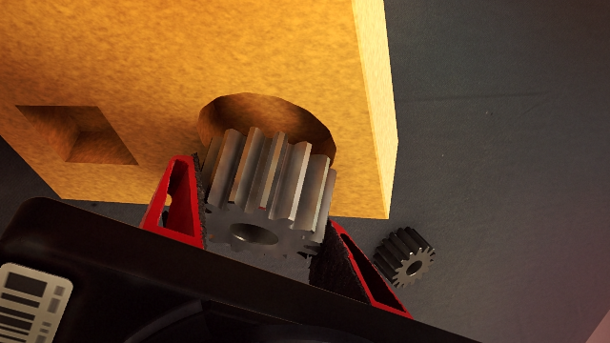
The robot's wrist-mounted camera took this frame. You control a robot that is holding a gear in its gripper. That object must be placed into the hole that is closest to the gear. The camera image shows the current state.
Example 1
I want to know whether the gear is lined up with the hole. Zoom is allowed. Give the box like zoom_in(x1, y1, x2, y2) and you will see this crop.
zoom_in(120, 0, 400, 280)
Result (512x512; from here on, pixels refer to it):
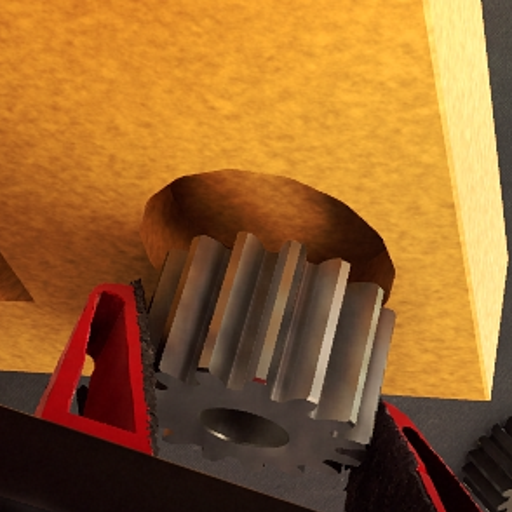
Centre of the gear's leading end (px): (278, 298)
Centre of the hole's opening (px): (266, 259)
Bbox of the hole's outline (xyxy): [139, 169, 394, 333]
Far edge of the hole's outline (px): (248, 325)
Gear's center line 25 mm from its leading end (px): (243, 427)
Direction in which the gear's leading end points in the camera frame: [0.20, -0.86, 0.46]
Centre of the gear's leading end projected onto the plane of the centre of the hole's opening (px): (281, 287)
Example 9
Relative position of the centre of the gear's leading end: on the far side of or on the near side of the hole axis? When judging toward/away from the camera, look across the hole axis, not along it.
Far side
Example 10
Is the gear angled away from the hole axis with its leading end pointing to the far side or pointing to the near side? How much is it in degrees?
Near side, 6 degrees
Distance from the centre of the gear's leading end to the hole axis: 8.2 mm
